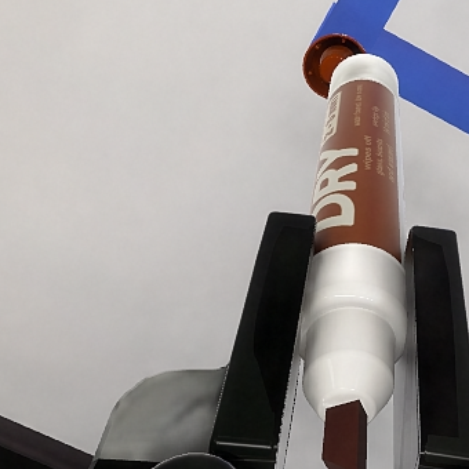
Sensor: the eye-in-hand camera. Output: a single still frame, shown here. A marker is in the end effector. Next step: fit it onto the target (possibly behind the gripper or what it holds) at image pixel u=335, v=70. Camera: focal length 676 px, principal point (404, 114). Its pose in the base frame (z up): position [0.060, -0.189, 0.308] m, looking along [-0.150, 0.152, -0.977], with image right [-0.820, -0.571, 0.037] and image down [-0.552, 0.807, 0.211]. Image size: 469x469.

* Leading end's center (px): (364, 84)
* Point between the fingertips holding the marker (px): (354, 267)
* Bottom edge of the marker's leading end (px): (365, 115)
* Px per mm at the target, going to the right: 3.6
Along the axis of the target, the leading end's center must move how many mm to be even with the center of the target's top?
Unclear from nearly end-on: about 0 to 17 mm. A side view would help.
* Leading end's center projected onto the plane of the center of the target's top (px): (365, 78)
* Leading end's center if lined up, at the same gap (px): (332, 76)
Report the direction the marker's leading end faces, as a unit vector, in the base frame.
[0.13, -0.19, -0.97]
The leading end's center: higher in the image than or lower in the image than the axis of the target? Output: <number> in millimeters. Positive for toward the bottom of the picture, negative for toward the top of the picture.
2.4
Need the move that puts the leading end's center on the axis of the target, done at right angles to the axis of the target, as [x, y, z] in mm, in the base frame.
[8.3, 2.8, 0.0]
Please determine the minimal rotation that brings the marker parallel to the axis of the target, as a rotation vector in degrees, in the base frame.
[11, 7, 0]
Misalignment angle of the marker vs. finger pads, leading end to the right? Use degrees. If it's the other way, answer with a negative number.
0
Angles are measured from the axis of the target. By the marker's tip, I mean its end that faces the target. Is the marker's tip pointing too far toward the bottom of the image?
No
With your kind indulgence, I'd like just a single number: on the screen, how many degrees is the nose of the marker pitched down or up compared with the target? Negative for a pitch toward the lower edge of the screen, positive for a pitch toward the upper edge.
+13°
